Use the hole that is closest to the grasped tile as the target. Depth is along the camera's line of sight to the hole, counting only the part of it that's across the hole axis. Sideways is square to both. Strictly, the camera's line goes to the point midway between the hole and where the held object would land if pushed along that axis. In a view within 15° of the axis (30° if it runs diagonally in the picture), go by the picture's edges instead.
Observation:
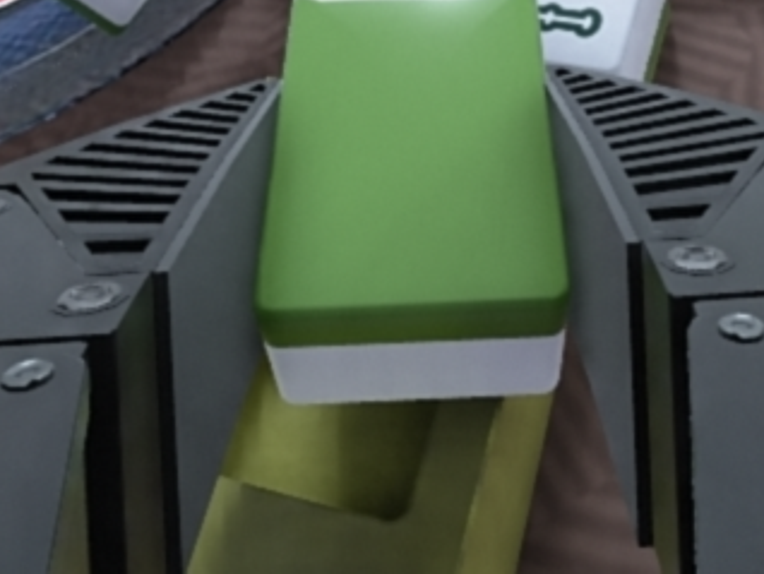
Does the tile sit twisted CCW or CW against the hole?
It sits twisted 18.5° CCW.
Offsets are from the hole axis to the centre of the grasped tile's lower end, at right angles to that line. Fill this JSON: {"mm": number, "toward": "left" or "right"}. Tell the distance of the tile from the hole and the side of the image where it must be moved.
{"mm": 15, "toward": "left"}
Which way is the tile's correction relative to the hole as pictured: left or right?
Left
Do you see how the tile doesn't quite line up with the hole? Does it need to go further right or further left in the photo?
It needs to go further left.
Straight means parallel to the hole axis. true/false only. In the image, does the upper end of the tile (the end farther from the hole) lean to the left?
false
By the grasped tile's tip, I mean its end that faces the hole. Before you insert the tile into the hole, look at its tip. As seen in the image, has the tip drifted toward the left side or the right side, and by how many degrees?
The left side, 10.6 degrees
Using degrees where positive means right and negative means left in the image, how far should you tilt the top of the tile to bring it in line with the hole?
-10.6°
